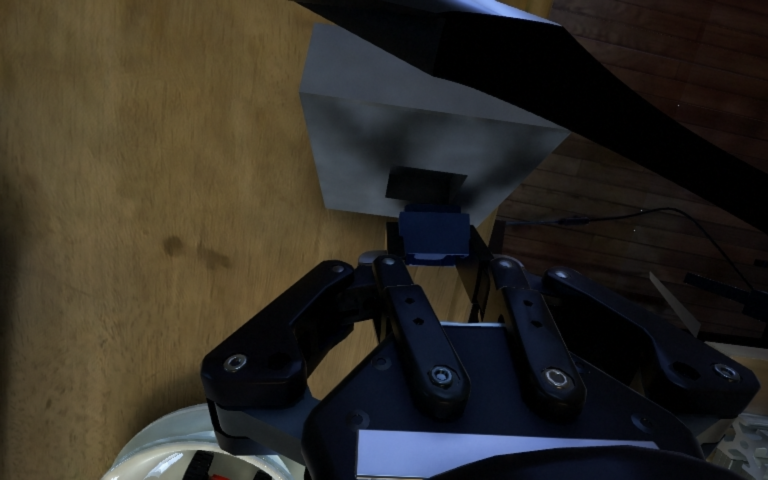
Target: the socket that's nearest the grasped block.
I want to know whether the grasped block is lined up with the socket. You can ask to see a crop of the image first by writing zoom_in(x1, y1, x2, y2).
zoom_in(340, 130, 500, 290)
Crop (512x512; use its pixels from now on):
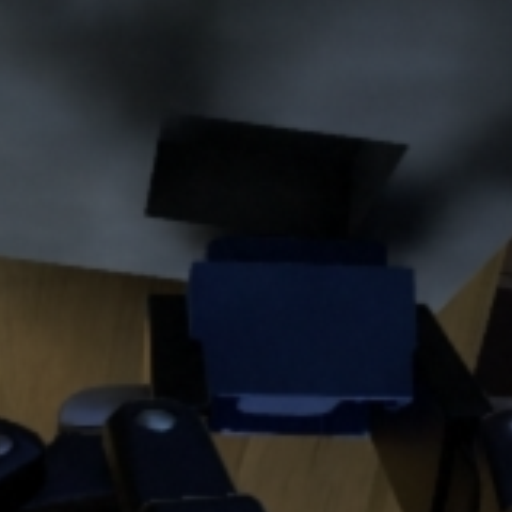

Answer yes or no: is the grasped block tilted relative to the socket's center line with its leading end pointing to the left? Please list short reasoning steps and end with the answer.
Leading end at [286, 267]
20 mm back along its center line: [287, 392]
If it were straight, that would be at [277, 390]
The difference has a component of 10.2 px to the right
At about 6.7 px/mm, that's 10.2 / 6.7 = 1.5 mm
Its rear end leans asin(1.5 / 20) = 4° that way, so its leading end points to the left
Answer: yes

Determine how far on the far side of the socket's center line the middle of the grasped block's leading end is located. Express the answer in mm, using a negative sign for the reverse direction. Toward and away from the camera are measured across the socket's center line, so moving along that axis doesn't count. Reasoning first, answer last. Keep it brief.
Leading end at [286, 267], socket at [264, 184]
Gap along the axis ≈ 6.6 mm
Pushed straight in, it lands at [289, 228]
Its miss has a component of 43.0 px further from the camera
Scale that way ≈ 2.93 px/mm
Offset = 43.0 / 2.93 = 14.7 mm
Answer: 14.7

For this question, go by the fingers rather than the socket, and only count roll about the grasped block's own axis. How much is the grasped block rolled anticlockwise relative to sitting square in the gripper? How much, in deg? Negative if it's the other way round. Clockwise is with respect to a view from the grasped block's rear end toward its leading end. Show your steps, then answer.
Across its leading end, its midline runs from [201, 264] to [371, 269]
Square in the fingers, that would run from [201, 263] to [370, 270]
So it's rolled about 2° anticlockwise
Answer: 2

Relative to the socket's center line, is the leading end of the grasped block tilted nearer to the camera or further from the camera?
nearer

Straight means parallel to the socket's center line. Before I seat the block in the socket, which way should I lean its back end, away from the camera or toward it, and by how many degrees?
Toward the camera, by 4 degrees.

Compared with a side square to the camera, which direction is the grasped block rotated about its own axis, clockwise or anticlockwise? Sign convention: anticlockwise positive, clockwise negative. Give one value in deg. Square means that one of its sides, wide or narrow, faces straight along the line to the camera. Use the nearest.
-9
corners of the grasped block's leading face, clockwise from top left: [208, 234], [392, 240], [353, 294], [196, 290]
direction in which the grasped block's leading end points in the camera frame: [0.03, -0.97, 0.25]
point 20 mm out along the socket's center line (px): [254, 312]
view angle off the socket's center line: 63 degrees
